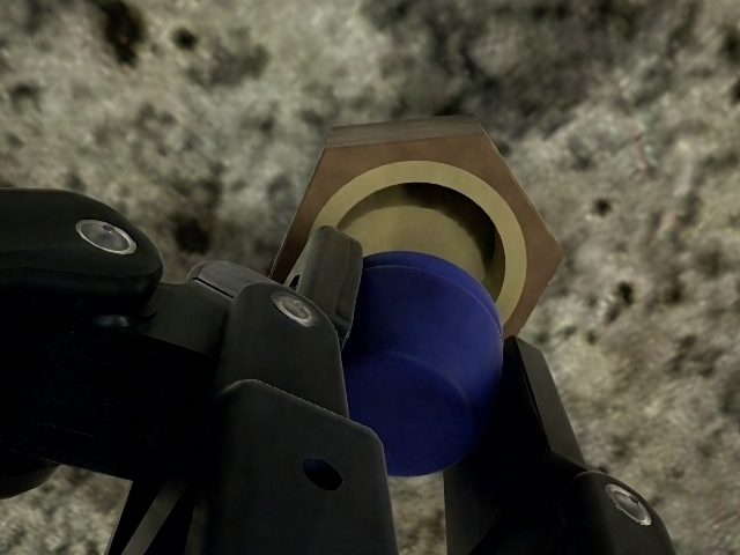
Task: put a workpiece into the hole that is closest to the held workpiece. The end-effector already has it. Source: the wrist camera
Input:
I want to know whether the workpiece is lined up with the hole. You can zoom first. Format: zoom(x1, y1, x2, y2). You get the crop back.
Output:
zoom(220, 110, 600, 490)
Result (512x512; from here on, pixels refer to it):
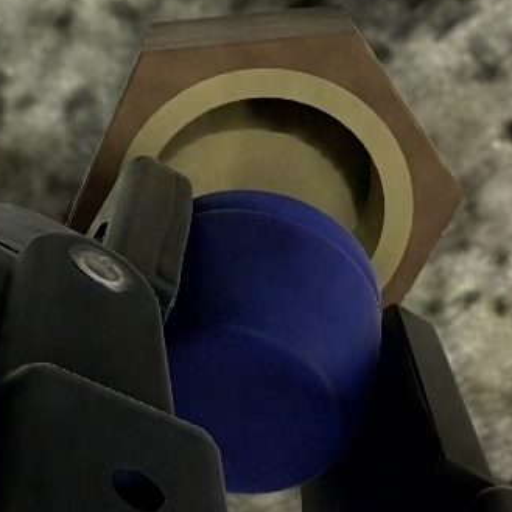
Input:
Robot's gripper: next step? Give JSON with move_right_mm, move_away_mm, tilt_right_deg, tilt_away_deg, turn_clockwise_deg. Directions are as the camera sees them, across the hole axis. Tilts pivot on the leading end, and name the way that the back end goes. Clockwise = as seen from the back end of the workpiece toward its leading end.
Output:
{"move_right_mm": 1.2, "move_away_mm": -3.8, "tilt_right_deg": 13, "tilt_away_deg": -13, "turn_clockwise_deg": 0}
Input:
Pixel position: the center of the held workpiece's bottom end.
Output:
(258, 283)
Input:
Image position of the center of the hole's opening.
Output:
(262, 215)
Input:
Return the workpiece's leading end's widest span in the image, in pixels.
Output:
242 px
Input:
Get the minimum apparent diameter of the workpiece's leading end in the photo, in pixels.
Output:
182 px
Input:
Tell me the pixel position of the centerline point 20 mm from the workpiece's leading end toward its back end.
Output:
(226, 400)
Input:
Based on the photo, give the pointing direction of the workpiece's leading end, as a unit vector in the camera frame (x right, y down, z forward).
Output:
[0.22, -0.59, 0.78]
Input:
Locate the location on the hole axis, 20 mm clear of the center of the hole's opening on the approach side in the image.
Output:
(268, 281)
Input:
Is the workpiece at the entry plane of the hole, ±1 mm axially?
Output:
no
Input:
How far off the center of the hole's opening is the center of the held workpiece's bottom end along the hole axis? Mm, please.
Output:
12.7 mm
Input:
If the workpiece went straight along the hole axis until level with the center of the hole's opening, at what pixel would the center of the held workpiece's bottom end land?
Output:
(255, 241)
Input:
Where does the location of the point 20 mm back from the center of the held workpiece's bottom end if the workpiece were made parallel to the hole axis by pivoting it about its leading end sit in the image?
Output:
(264, 368)
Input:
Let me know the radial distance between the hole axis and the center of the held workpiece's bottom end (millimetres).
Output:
4.0 mm
